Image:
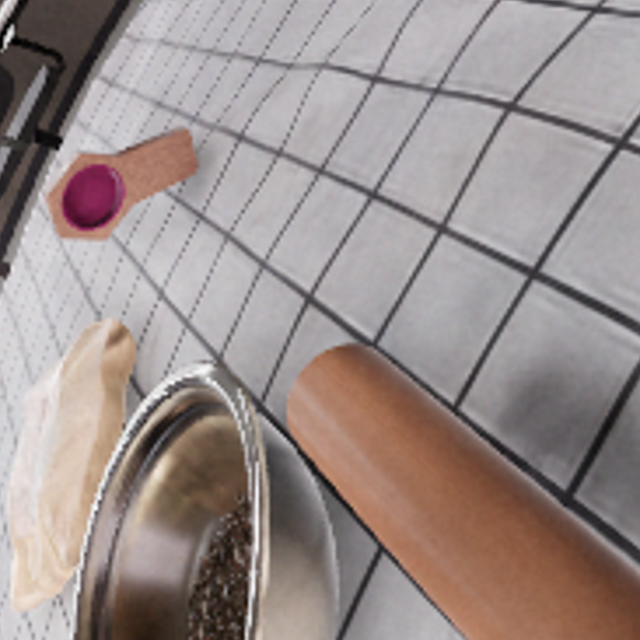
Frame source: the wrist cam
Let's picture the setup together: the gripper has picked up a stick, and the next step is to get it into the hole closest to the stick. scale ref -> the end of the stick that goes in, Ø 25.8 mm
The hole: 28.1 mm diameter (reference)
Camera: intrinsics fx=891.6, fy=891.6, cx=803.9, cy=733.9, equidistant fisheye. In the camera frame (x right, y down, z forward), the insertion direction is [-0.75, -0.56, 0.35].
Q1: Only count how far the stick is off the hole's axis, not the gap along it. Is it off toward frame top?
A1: No
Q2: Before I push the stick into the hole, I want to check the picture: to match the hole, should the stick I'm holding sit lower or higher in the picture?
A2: higher
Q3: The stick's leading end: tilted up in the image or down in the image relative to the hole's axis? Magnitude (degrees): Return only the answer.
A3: 1.1° up
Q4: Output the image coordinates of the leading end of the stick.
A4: (340, 399)
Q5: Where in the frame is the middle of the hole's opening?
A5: (93, 197)
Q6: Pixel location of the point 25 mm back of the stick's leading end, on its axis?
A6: (387, 445)
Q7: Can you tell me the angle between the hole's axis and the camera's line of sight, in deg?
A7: 12.5
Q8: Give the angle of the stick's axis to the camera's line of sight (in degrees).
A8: 32.6
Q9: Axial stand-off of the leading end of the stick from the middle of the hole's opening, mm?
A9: Unclear when looking along the axis: roughly 251 to 298 mm. A side view would help.
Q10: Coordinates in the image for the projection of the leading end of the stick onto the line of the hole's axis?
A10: (317, 353)
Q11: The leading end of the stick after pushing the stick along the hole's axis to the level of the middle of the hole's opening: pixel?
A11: (104, 219)
